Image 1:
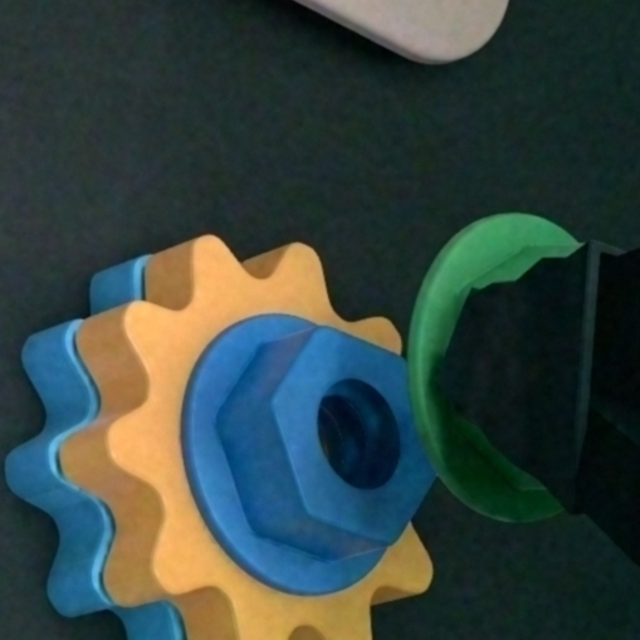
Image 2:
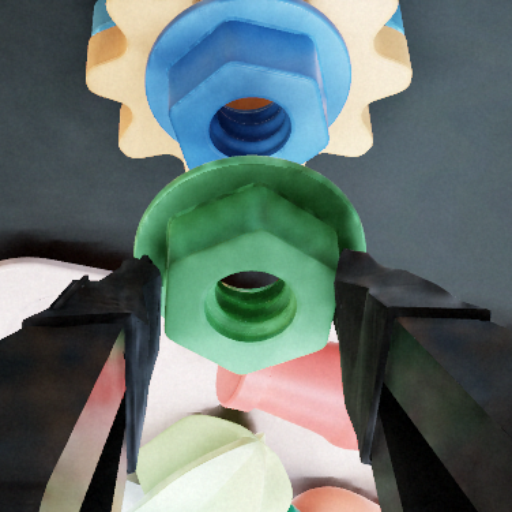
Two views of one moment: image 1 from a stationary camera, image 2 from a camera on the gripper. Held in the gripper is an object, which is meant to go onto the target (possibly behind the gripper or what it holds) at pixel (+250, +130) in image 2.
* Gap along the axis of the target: 24 mm
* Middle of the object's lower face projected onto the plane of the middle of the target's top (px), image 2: (244, 143)
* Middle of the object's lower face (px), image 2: (249, 253)
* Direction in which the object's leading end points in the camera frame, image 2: [0.02, -0.71, 0.71]
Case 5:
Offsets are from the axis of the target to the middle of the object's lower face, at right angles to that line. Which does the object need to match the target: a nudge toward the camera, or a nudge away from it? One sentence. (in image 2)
It needs a nudge toward the camera.
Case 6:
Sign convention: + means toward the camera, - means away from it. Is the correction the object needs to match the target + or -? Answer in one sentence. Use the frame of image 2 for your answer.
The correction is +.
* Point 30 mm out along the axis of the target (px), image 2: (256, 274)
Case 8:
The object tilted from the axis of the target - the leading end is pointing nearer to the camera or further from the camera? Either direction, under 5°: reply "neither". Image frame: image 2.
Further
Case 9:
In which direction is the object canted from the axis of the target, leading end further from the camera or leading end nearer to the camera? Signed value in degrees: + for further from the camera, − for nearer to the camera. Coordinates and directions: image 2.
11
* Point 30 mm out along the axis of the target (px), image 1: (551, 379)
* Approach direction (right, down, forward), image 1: [-0.61, 0.24, 0.75]
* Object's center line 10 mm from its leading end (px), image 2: (250, 296)
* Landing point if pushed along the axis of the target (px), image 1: (362, 411)
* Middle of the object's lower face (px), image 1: (509, 367)
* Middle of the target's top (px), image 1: (360, 434)
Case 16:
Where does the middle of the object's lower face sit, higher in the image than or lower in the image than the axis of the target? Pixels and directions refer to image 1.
Higher
